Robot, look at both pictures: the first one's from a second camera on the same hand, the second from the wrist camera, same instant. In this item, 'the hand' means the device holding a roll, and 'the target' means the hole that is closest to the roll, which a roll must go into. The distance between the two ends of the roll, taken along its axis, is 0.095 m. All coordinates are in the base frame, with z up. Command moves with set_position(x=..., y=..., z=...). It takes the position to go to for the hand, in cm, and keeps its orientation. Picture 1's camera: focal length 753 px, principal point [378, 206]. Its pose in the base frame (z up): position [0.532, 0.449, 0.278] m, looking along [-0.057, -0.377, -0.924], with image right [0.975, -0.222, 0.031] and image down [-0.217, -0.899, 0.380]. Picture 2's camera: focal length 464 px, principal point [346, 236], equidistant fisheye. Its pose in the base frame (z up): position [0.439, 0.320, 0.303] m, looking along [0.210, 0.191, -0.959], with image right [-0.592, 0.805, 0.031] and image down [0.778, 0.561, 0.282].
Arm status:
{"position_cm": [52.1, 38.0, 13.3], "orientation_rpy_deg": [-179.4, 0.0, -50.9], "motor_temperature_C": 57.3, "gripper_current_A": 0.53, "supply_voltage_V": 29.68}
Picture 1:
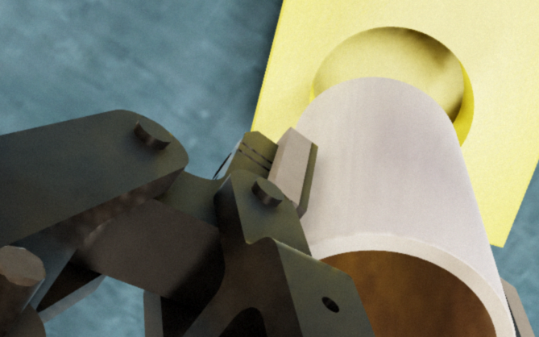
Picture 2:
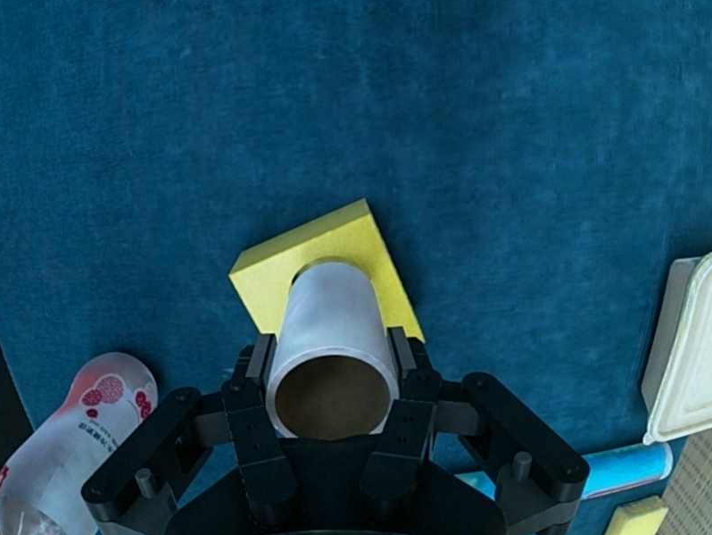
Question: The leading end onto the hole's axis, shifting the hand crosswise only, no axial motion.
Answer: set_position(x=52.8, y=38.5, z=13.3)
